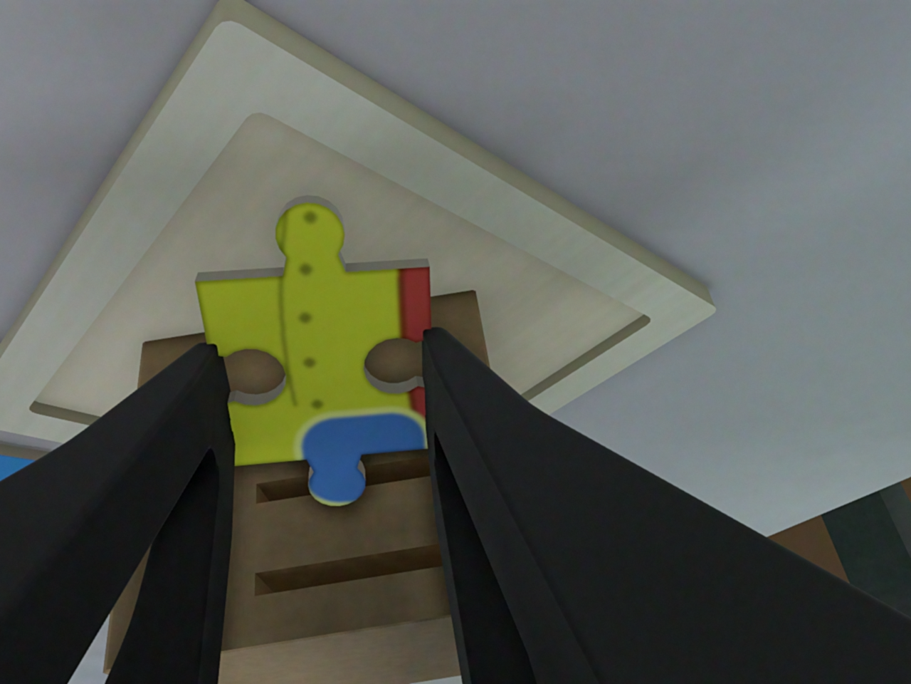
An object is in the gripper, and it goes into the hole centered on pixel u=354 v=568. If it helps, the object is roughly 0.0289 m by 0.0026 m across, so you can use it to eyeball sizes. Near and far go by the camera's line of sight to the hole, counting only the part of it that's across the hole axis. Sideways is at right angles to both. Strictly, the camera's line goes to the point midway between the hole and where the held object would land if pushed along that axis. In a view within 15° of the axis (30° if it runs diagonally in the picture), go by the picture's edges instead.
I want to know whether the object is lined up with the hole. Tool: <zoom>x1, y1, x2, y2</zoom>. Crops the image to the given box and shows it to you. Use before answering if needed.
<zoom>30, 100, 590, 660</zoom>
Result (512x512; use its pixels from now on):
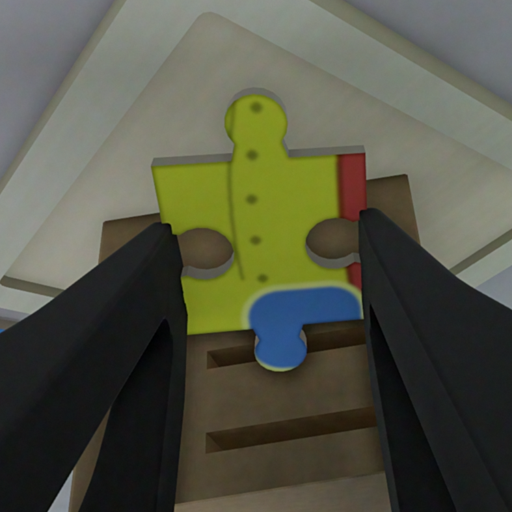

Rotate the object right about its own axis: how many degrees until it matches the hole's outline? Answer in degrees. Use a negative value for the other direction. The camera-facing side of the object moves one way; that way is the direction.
-1

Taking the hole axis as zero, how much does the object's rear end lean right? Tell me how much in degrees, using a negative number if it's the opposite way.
+17

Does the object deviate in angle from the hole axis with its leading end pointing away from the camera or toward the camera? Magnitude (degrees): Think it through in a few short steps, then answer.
Leading end at (282, 365)
30 mm back along its center line: (265, 207)
If it were straight, that would be at (234, 276)
The difference has a component of 58.8 px away from the camera
At about 5.96 px/mm, that's 58.8 / 5.96 = 9.9 mm
Its rear end leans asin(9.9 / 30) = 19° that way, so its leading end points toward the camera
Final answer: Toward, 19°

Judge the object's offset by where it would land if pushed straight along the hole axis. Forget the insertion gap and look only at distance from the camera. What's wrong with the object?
Too far from the camera.

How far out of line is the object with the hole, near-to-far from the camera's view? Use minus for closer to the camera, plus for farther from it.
+9.4 mm

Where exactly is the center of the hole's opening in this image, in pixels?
(296, 428)

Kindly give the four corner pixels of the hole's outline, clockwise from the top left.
(205, 432), (386, 403), (389, 424), (205, 453)

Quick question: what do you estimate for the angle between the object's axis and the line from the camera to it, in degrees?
49°

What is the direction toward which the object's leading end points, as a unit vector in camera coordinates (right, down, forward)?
[0.01, 0.86, 0.51]

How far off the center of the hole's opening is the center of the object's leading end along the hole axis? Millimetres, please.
3.0 mm

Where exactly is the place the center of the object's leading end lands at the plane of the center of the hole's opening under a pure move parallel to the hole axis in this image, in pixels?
(286, 372)

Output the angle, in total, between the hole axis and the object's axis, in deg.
26°
